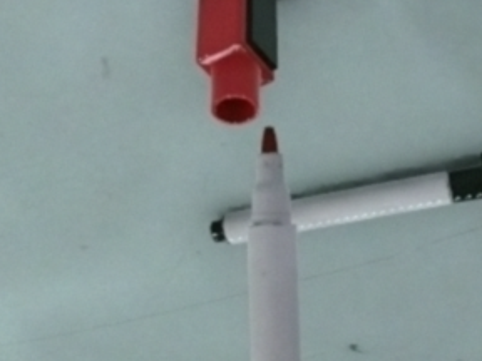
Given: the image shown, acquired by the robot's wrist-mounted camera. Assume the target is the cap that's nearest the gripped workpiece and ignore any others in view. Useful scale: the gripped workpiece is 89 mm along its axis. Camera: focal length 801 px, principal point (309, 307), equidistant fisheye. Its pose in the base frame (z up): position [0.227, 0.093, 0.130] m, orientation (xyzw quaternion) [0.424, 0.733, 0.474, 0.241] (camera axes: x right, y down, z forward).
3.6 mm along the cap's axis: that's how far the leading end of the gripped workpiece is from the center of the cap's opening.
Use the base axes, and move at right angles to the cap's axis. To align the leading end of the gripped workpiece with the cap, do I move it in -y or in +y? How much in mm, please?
5.6 mm -y

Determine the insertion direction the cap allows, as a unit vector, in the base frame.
[0.00, 0.00, -1.00]

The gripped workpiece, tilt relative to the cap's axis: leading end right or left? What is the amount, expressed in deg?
1 degree left

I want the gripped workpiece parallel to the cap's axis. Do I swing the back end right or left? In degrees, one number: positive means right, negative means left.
-1

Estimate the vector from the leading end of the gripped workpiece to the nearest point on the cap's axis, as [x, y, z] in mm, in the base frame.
[2.6, -5.6, 0.0]

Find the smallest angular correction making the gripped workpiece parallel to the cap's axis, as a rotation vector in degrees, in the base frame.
[15, -26, 0]

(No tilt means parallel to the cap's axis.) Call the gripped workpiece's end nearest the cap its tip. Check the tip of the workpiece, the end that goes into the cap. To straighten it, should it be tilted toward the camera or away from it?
Away from it

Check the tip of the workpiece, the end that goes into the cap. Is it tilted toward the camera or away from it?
Toward the camera

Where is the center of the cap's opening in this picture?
(235, 110)

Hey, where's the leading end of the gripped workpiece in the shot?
(269, 126)

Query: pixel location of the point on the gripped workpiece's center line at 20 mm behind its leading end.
(272, 235)

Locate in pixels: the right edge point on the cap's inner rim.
(255, 110)

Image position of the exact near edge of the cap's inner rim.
(234, 97)

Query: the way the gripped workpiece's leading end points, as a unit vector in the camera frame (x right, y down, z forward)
[-0.03, -1.00, -0.08]

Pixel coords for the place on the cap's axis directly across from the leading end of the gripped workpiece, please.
(235, 125)

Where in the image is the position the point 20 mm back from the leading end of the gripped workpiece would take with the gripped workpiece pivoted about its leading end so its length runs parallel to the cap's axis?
(271, 218)

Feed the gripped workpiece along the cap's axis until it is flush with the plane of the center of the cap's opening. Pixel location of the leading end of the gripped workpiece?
(268, 111)
